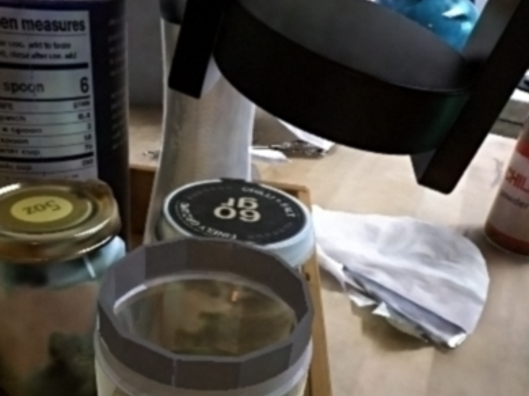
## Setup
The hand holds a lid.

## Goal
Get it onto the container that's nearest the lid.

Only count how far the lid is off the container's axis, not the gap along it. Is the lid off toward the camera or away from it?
away

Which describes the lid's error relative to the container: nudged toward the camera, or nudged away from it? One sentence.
It's nudged away from the camera.

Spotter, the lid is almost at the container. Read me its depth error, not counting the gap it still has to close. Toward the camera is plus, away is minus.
-24.5 mm

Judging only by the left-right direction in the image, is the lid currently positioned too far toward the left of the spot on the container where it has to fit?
No

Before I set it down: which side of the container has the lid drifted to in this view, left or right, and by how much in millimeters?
Right, 19.3 millimeters

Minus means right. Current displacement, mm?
-19.3 mm

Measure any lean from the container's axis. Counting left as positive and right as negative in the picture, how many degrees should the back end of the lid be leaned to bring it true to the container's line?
10°

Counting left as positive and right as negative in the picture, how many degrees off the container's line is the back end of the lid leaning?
-10°

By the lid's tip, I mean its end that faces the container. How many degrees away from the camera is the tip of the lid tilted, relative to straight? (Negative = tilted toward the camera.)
8°

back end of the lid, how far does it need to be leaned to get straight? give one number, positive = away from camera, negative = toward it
+8°
